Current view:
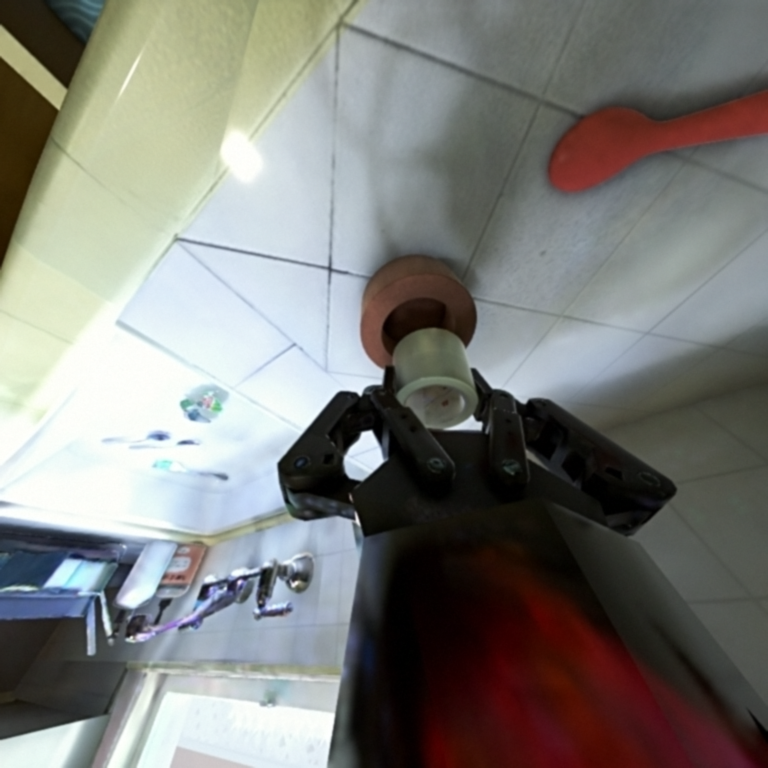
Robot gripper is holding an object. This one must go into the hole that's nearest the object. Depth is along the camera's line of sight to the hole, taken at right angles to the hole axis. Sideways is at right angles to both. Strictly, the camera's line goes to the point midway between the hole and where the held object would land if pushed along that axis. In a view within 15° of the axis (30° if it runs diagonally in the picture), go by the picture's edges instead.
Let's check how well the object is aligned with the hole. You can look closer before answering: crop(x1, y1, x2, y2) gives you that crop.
crop(340, 260, 520, 440)
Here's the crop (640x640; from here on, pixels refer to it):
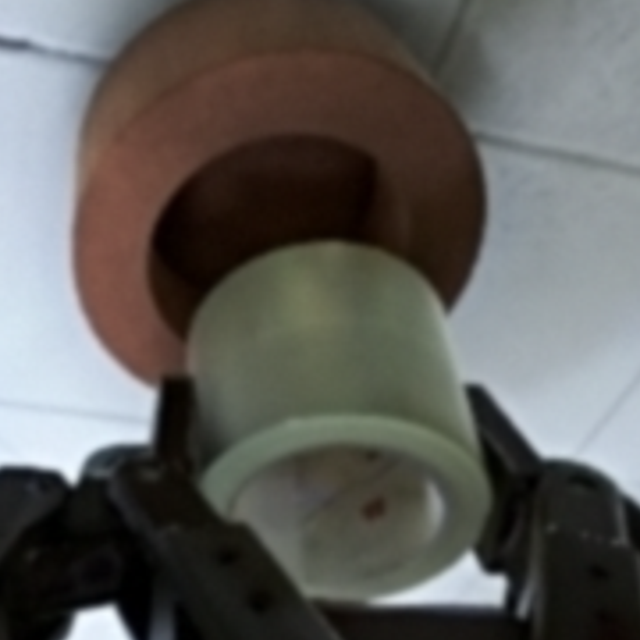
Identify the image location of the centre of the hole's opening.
(277, 263)
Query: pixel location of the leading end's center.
(313, 351)
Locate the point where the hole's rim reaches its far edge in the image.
(307, 360)
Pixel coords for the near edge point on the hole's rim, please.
(240, 143)
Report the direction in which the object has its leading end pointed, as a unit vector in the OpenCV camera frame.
[0.05, -0.73, 0.68]
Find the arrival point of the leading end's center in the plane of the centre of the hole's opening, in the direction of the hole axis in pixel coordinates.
(305, 324)
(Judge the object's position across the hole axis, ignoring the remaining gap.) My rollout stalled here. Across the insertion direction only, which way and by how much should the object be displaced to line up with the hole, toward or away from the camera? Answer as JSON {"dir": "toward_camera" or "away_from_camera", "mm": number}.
{"dir": "toward_camera", "mm": 18}
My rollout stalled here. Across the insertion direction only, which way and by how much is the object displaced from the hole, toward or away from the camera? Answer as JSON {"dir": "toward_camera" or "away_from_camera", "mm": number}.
{"dir": "away_from_camera", "mm": 18}
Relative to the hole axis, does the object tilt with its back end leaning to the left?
Yes
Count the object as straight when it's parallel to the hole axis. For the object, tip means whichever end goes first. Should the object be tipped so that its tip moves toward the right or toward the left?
Its tip should move toward the left.
